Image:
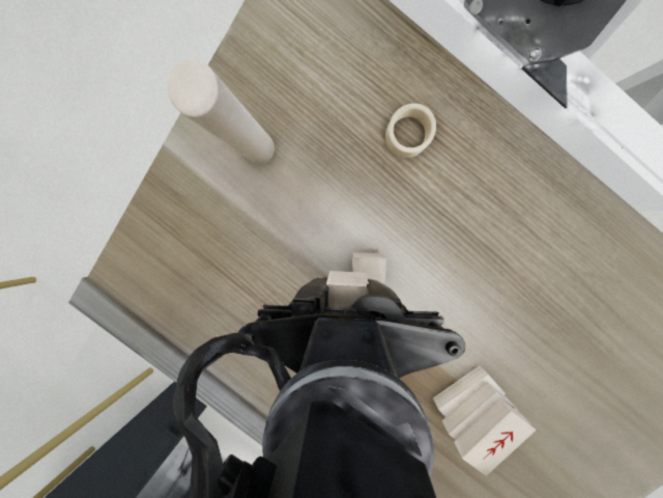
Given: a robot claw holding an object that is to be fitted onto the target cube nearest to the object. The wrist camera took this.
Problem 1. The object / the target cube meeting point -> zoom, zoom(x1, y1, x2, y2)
zoom(250, 210, 400, 360)
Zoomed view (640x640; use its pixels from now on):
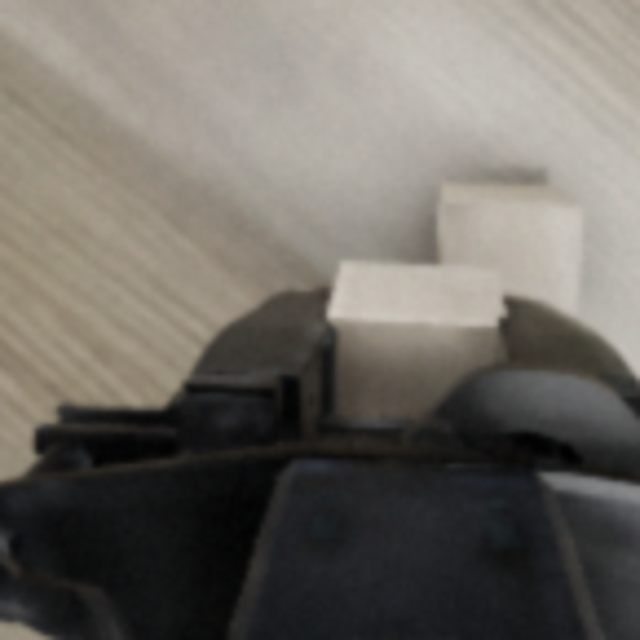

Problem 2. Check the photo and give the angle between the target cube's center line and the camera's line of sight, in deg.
15.3

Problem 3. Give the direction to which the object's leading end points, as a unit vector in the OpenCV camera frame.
[0.08, -0.20, 0.98]

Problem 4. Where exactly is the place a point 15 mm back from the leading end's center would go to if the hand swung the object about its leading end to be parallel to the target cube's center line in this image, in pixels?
[415, 363]

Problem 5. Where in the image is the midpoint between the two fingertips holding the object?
[414, 352]

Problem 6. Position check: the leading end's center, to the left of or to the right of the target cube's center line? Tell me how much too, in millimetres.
21.4 mm left

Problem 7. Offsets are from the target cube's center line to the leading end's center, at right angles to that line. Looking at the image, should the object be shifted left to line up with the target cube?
No

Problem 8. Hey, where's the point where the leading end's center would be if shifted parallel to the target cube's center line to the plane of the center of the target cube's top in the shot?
[414, 308]

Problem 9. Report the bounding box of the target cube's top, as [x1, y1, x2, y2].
[439, 201, 584, 341]

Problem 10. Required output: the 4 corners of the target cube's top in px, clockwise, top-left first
[443, 201], [584, 205], [577, 341], [439, 336]

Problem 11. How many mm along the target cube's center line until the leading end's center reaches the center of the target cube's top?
Hard to tell at this size: about 10 to 30 mm. A closer look would settle it.

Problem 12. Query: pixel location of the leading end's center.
[414, 335]

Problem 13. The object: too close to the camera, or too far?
Too far

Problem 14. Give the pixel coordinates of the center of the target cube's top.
[511, 271]

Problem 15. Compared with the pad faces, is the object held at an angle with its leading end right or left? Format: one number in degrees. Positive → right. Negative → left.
0.3

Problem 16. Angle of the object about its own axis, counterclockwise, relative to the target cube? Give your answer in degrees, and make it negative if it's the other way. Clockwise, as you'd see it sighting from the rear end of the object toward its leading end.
-0.4

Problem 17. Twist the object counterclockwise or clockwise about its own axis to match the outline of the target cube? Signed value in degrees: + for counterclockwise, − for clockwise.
0.4

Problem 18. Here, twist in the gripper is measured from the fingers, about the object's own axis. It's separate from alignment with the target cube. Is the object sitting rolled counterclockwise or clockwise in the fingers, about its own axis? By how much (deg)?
0.9 deg clockwise
